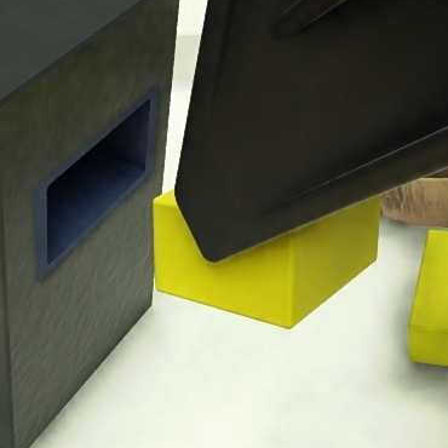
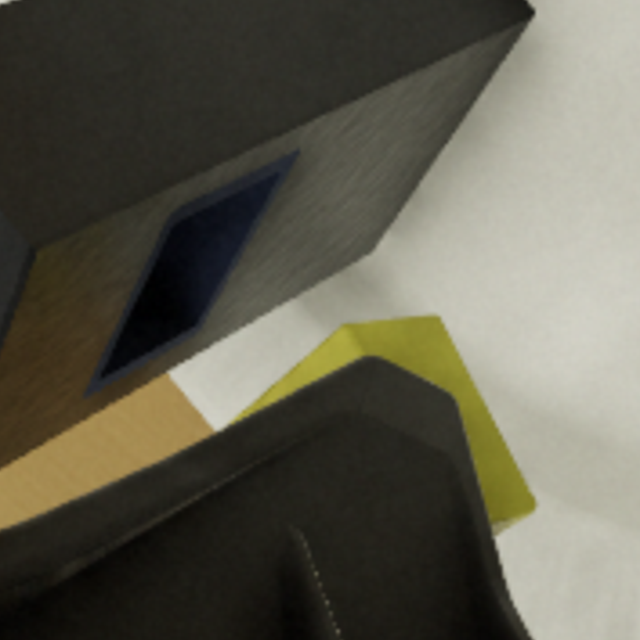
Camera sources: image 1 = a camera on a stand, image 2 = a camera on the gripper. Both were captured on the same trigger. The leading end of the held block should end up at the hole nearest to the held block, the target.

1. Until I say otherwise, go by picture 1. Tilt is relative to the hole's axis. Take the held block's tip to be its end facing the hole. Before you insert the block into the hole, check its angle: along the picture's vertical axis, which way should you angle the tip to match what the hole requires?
Up
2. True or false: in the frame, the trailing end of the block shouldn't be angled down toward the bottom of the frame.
False
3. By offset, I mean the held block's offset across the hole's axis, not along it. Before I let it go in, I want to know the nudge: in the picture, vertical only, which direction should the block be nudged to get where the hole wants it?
Down
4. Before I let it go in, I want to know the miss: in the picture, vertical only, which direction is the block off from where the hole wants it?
Up
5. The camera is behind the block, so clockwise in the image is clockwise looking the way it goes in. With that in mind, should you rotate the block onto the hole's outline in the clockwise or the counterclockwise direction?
Rotate it in the counterclockwise direction.
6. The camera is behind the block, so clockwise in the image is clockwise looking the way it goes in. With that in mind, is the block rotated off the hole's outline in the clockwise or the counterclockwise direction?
It's rotated off in the clockwise direction.
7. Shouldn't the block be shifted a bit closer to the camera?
Yes
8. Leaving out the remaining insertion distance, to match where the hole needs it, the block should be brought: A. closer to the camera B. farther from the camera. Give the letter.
A
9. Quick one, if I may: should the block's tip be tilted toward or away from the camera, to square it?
Toward
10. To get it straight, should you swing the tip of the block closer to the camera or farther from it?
closer
